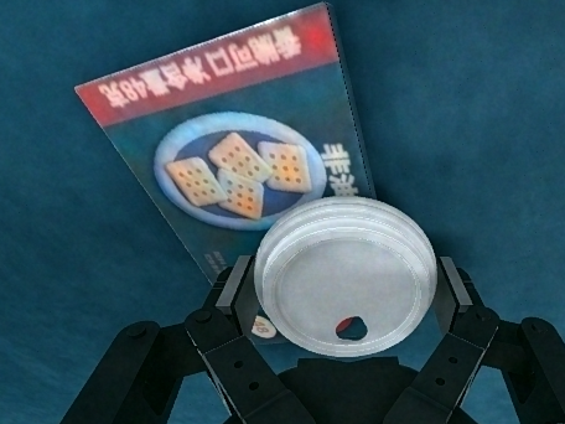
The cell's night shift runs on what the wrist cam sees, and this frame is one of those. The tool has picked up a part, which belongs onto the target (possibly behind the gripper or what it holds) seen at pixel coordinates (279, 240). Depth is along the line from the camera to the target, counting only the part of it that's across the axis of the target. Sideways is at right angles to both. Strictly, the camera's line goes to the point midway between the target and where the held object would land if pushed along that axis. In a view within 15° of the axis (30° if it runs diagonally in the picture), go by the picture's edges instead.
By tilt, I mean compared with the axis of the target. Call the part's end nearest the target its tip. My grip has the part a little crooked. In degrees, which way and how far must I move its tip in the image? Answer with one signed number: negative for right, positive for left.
-5°
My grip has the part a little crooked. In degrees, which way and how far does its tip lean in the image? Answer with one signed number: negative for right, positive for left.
5°
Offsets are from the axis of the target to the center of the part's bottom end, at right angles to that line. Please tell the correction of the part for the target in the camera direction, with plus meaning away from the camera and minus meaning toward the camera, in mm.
-1 mm
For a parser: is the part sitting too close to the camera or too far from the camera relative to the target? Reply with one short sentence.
It is too far from the camera.
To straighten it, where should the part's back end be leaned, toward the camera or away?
It should be leaned away from the camera.
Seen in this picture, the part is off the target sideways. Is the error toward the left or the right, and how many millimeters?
Toward the right, 36 mm
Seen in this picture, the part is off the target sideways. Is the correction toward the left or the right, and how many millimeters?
Toward the left, 36 mm
